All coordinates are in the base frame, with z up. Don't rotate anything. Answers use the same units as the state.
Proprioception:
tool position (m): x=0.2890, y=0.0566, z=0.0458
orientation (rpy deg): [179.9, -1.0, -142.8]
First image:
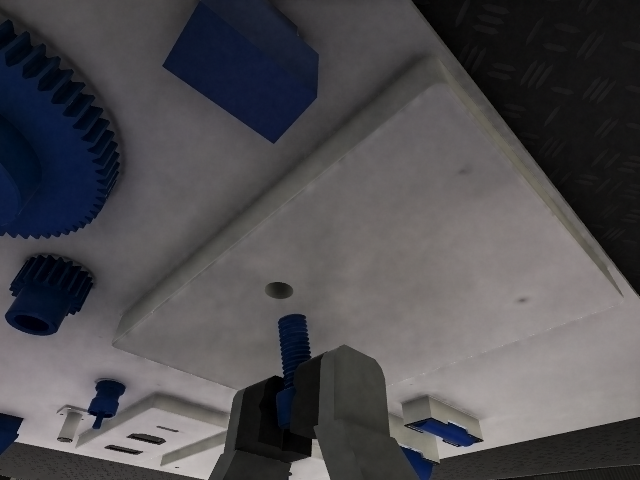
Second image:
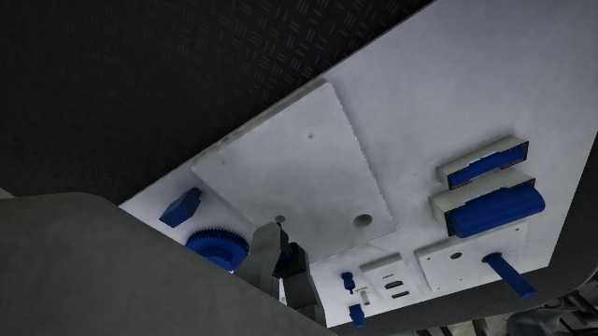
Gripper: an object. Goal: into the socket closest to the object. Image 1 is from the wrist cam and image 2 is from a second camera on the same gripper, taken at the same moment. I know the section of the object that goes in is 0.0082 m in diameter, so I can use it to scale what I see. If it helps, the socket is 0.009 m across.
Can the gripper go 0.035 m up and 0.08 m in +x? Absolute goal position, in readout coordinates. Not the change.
x=0.3690, y=0.0566, z=0.0808
